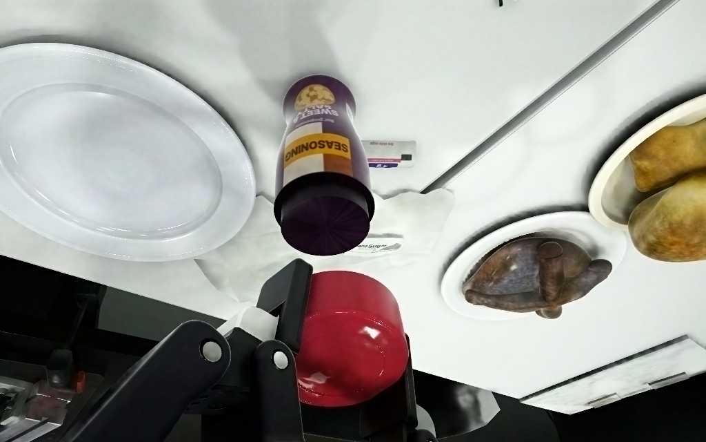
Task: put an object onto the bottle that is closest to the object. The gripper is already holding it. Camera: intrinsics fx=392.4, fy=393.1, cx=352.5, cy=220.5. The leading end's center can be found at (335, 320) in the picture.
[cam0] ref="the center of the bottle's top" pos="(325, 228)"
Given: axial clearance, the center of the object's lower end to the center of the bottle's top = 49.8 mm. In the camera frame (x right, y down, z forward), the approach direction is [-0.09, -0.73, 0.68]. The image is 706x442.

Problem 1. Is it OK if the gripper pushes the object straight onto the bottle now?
No. Tilt the object's tail end 16 degrees away from the viewer, pivoting on its leading end. Shift the object 1.9 mm to the left and 2.4 mm away from the viewer. Then push it straight on.
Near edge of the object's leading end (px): (333, 269)
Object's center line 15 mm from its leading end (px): (336, 352)
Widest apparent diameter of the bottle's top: 89 px
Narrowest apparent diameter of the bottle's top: 60 px
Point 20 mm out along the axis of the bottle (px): (327, 262)
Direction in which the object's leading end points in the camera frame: [-0.07, -0.52, 0.85]
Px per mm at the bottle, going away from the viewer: 1.4
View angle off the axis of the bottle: 48 degrees
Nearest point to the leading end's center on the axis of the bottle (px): (330, 324)
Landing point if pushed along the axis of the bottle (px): (329, 224)
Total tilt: 16 degrees
